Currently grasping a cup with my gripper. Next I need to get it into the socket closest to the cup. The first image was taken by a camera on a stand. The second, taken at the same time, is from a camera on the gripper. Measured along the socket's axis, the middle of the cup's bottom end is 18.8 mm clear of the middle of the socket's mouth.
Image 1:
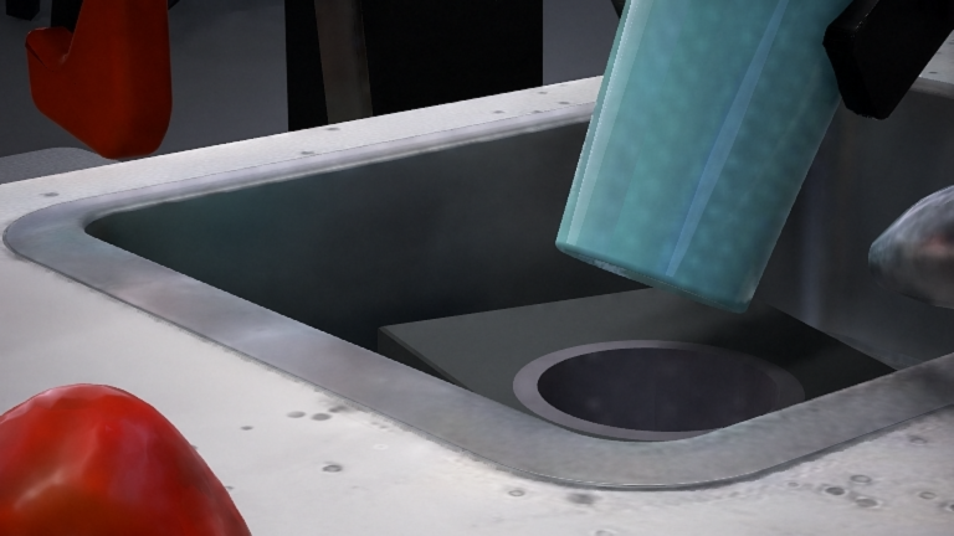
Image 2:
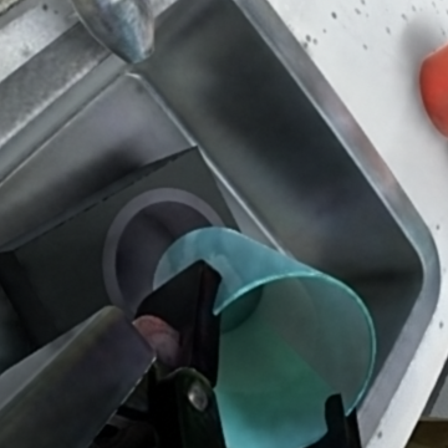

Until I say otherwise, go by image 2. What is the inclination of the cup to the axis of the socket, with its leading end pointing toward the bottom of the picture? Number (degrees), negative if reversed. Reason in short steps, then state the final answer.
Leading end at (210, 283)
50 mm back along its center line: (264, 343)
If it were straight, that would be at (319, 277)
The difference has a component of 60.2 px toward the bottom of the picture
At about 3.85 px/mm, that's 60.2 / 3.85 = 15.6 mm
Its back end leans asin(15.6 / 50) = 18° that way, so its leading end points toward the top of the picture
Final answer: -18
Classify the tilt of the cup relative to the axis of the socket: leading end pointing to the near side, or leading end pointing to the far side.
Far side
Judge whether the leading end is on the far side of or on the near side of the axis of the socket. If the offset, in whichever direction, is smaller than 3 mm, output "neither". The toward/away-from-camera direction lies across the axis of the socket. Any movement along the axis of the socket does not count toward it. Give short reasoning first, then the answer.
Image 2: leading end at (210, 283), socket at (173, 265)
Image 1: leading end at (648, 281), socket at (658, 387)
Let g be the gap along the axis, d the offset away from image 2's camera, and s the offset downward in image 2
s ≈ 6.7 mm
In image 2 it looks 11.4 mm out along the axis: 0.52 g + 0.86 d - 0.03 s = 11.4
In image 1 it looks 20.0 mm out along the axis: 0.94 g - 0.01 d + 0.34 s = 20.0
Solving: g = 18.9 mm, d = 2.1 mm
Final answer: neither
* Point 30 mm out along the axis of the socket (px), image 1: (662, 234)
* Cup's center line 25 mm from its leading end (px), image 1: (692, 157)
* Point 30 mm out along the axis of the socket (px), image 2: (223, 261)
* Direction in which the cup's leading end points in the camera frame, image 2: [-0.24, -0.04, 0.97]
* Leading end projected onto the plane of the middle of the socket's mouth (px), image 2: (179, 283)
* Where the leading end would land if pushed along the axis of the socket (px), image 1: (646, 375)
